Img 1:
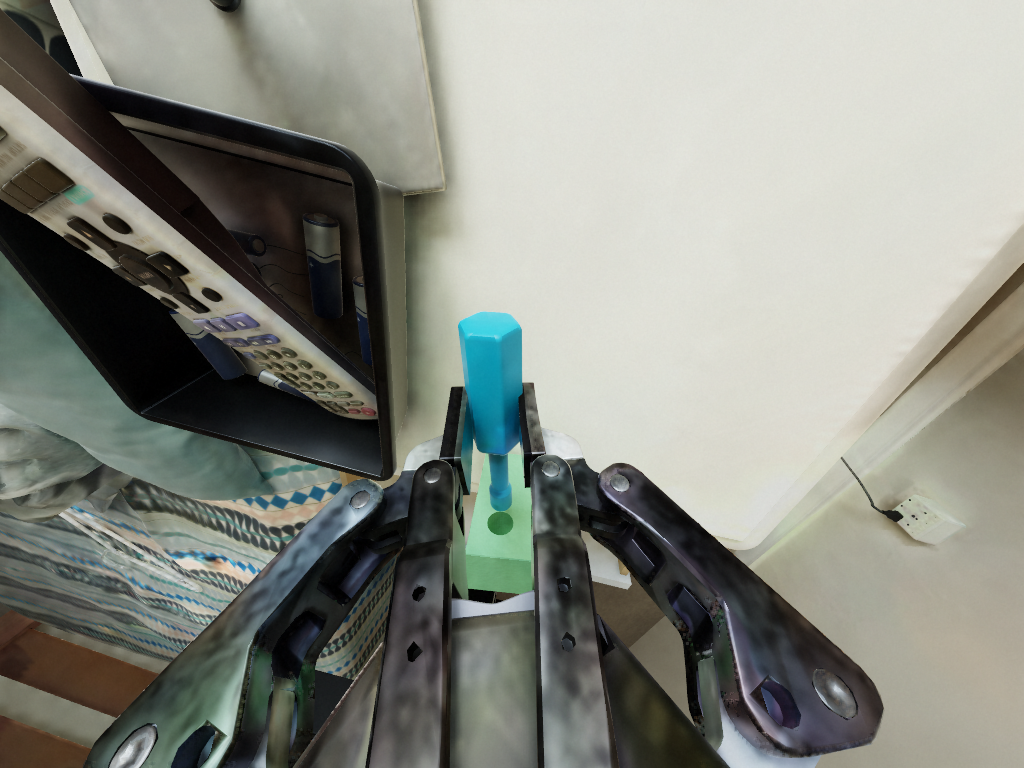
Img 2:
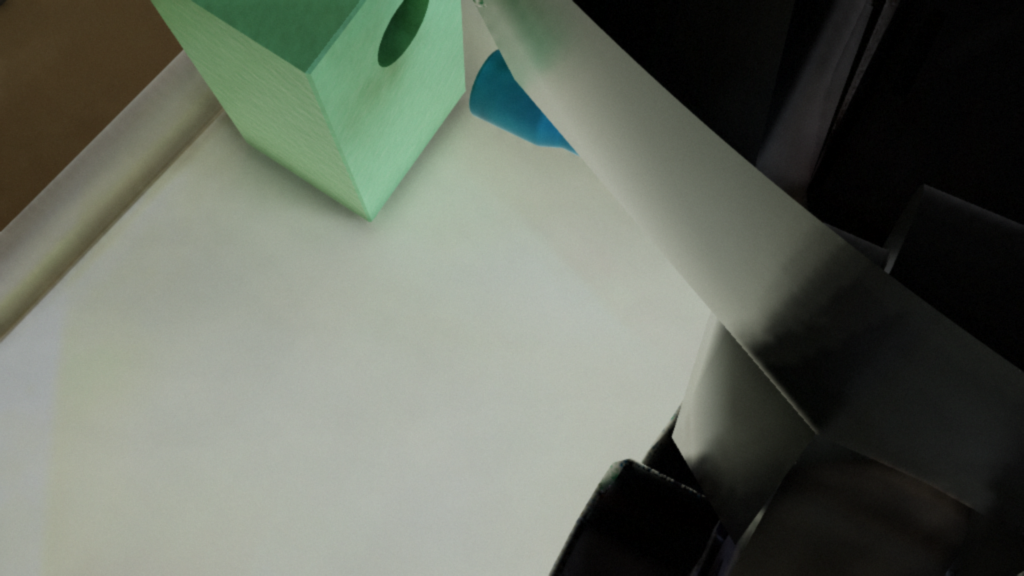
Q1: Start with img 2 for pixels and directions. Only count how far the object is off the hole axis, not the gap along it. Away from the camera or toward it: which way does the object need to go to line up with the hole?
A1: toward
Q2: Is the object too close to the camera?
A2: No.
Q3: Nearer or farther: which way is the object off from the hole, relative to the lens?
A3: Farther
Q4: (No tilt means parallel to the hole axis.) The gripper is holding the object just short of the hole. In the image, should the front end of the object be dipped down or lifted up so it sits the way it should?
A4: up
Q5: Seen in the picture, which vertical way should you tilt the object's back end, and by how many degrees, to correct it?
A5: Down, 5.7°
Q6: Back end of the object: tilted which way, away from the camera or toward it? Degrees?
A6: Toward the camera, 6.0°
